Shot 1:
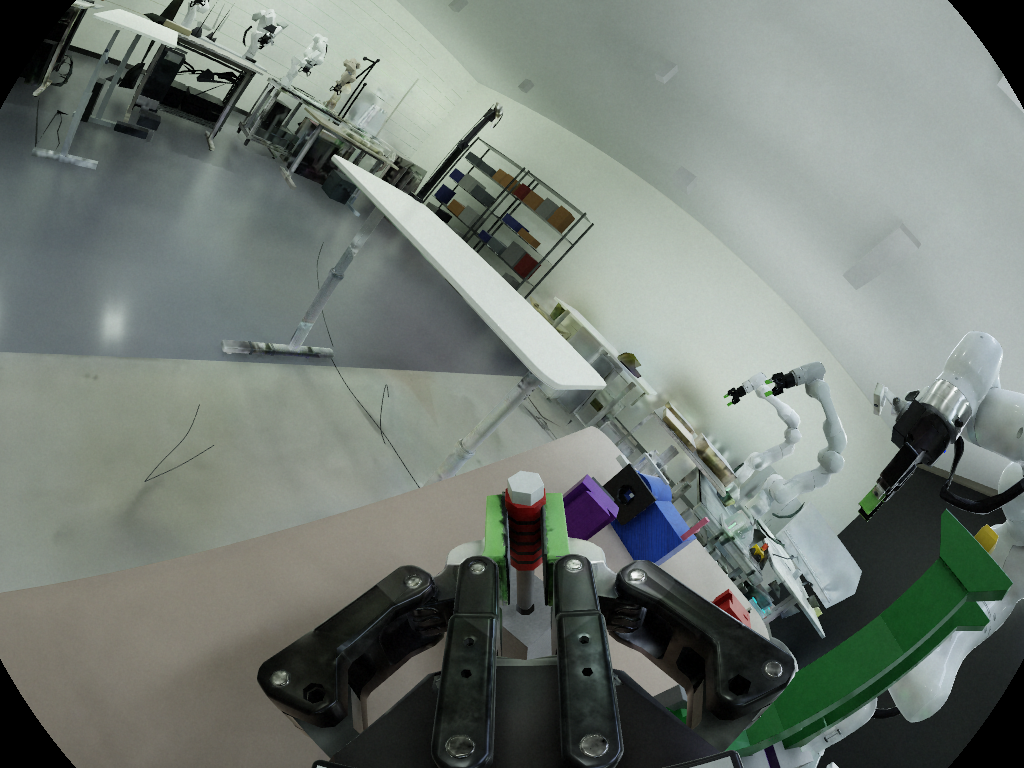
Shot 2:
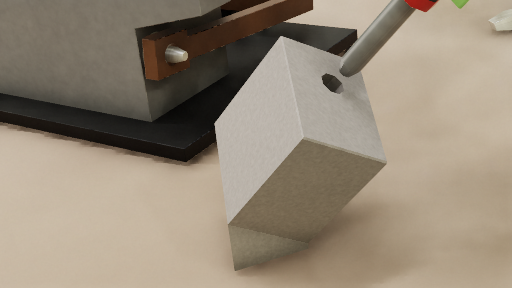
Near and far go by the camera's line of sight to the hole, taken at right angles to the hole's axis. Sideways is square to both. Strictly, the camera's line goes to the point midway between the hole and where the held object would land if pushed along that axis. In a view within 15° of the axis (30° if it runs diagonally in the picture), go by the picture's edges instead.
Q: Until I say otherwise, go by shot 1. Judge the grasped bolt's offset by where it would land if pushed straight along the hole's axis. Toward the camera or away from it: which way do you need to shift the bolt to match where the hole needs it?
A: Away
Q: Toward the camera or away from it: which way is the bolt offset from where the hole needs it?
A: Toward
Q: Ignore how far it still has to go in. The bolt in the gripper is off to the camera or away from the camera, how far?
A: To the camera, 2.3 mm.
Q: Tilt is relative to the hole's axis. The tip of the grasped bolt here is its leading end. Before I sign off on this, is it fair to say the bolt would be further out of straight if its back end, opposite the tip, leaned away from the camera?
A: Yes
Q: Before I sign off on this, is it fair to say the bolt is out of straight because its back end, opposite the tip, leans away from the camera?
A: Yes
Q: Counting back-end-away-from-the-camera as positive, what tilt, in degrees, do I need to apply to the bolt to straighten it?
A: -2 degrees
